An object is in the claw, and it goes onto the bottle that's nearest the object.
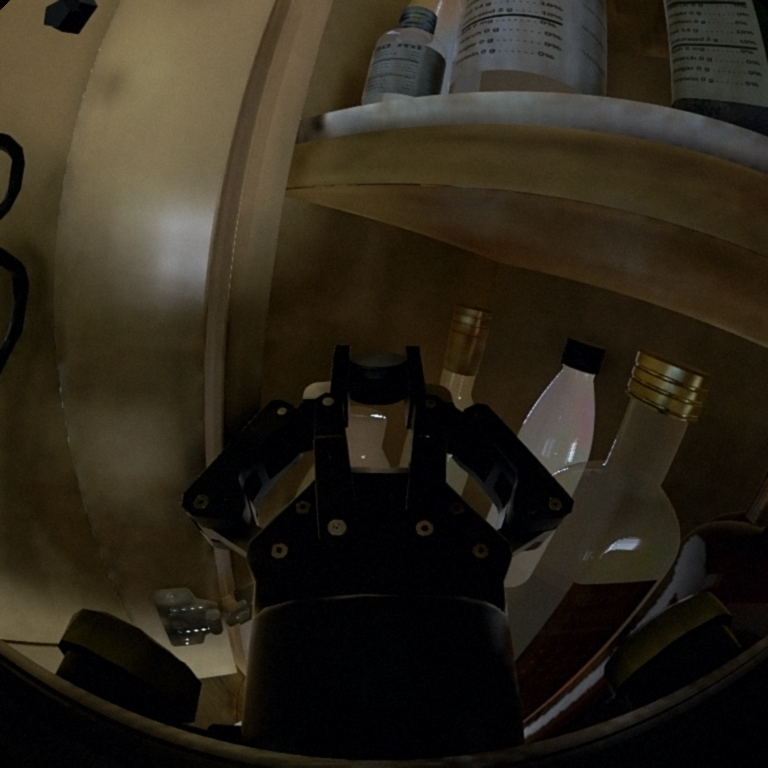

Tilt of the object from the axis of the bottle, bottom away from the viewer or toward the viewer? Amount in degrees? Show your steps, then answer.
If it were straight, the object would be seen about 70° from end-on
It's seen about 68° from end-on
Its top leans 70 - 68 = 2° toward the viewer, so its bottom points away from the viewer
So: 2° away
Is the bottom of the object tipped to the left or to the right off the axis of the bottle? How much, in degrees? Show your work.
Bottom at x=376, y=394
10 mm back along its center line: x=377, y=375
If it were straight, that would be at x=379, y=375
The difference has a component of 2.9 px to the left
At about 2.01 px/mm, that's 2.9 / 2.01 = 1.4 mm
Its top leans asin(1.4 / 10) = 8° that way, so its bottom points to the right
So: 8° right
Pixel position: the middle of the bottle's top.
x=363, y=415
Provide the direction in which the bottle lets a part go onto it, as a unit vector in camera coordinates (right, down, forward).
[-0.18, 0.93, 0.32]
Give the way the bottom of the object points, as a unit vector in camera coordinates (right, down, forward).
[-0.03, 0.94, 0.35]
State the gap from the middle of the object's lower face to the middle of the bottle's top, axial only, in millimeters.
13.1
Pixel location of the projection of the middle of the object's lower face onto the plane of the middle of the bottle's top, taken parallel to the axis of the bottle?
x=372, y=417
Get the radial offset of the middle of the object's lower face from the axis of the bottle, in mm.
4.7
